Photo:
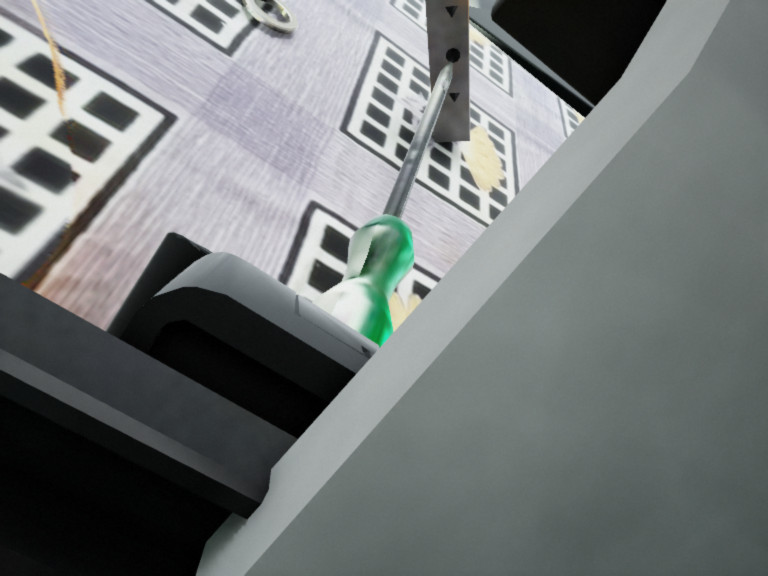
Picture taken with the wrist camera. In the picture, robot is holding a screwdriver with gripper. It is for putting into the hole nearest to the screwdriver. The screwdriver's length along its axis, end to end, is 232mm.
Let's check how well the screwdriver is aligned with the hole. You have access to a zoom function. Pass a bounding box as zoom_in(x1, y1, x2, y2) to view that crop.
zoom_in(390, 10, 490, 110)
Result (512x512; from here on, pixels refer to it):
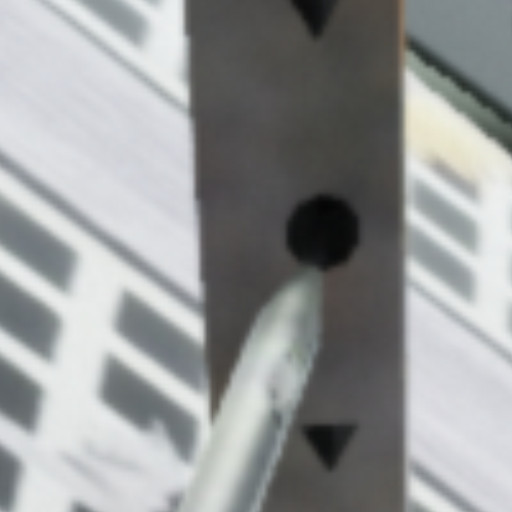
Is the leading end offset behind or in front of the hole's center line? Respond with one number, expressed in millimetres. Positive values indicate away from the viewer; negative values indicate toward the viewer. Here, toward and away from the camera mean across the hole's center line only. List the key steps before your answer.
Leading end at (308, 277), hole at (322, 233)
Gap along the axis ≈ 4.3 mm
Pushed straight in, it lands at (310, 260)
Its miss has a component of 27.9 px away from the viewer
Scale that way ≈ 10.29 px/mm
Offset = 27.9 / 10.29 = 2.7 mm
So: +2.7
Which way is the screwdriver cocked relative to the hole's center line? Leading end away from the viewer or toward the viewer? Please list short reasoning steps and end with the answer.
Leading end at (308, 277)
30 mm back along its center line: (257, 394)
If it were straight, that would be at (294, 407)
The difference has a component of 9.4 px toward the viewer
At about 10.81 px/mm, that's 9.4 / 10.81 = 0.9 mm
Its back end leans asin(0.9 / 30) = 2° that way, so its leading end points away from the viewer
So: away
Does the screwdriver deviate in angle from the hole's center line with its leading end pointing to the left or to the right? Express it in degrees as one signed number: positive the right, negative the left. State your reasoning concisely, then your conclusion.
Leading end at (308, 277)
30 mm back along its center line: (257, 394)
If it were straight, that would be at (294, 407)
The difference has a component of 38.1 px to the left
At about 11.09 px/mm, that's 38.1 / 11.09 = 3.4 mm
Its back end leans asin(3.4 / 30) = 7° that way, so its leading end points to the right
So: +7
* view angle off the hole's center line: 21 degrees
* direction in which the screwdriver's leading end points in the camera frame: [0.24, -0.65, 0.72]
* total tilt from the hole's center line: 7 degrees
